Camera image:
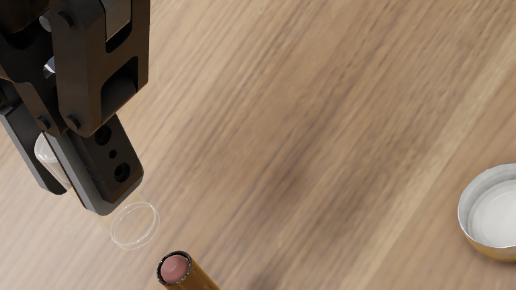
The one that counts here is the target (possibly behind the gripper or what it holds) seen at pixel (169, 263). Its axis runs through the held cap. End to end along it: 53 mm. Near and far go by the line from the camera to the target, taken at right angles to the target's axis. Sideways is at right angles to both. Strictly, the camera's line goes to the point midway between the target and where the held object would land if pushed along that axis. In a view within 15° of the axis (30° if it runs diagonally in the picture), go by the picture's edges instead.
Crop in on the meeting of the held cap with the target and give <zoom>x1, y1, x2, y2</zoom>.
<zoom>90, 170, 210, 290</zoom>
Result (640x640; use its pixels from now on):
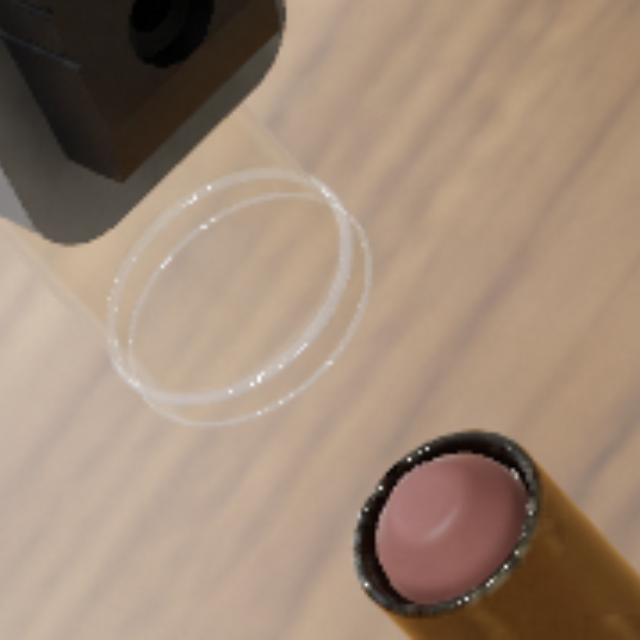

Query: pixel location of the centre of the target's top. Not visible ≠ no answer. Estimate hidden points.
(424, 499)

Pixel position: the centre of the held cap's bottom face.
(250, 309)

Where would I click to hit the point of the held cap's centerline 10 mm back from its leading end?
(175, 227)

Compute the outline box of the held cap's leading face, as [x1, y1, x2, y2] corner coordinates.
[130, 193, 371, 428]

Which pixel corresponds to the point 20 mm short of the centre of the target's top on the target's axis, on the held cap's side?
(285, 352)

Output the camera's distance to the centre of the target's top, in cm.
42.7 cm

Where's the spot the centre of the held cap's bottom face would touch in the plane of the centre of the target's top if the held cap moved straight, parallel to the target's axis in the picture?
(477, 549)

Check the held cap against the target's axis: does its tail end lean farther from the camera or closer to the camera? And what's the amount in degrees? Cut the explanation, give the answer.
0°

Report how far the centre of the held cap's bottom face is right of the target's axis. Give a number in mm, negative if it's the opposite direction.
0.3

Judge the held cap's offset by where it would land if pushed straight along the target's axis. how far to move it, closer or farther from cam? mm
farther, 7.0 mm

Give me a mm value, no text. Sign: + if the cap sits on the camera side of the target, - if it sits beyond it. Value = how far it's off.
7.0
